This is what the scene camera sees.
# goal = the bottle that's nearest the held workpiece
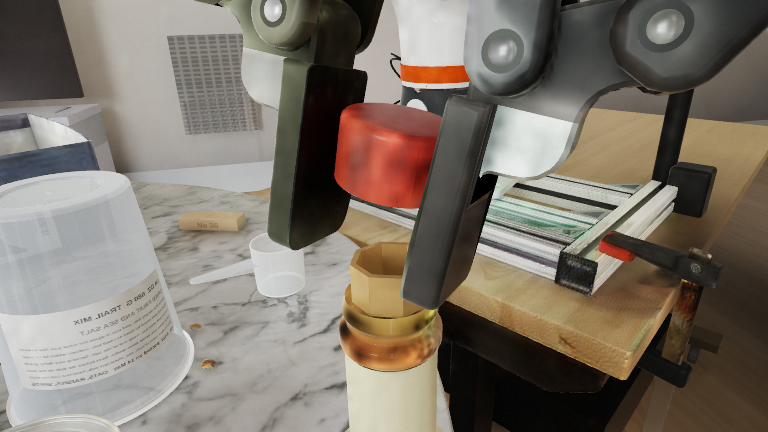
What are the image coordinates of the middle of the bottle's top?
[390, 258]

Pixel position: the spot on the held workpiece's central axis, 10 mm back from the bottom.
[400, 137]

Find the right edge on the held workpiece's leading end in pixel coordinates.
[448, 191]

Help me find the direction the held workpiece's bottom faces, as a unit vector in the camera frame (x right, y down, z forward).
[-0.17, 0.88, 0.44]

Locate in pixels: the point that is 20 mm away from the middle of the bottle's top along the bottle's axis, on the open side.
[388, 178]

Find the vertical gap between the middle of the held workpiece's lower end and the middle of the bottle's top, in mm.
21

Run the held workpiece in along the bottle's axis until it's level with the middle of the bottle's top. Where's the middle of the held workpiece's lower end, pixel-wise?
[393, 268]

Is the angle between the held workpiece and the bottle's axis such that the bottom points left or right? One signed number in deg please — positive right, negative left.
-11

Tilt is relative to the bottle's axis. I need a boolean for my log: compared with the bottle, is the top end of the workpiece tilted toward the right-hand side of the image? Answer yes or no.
yes

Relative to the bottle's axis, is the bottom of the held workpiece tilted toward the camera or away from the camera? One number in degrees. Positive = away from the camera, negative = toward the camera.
4

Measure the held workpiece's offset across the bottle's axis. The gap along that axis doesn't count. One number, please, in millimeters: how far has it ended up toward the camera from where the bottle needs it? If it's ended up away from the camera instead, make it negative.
+5 mm
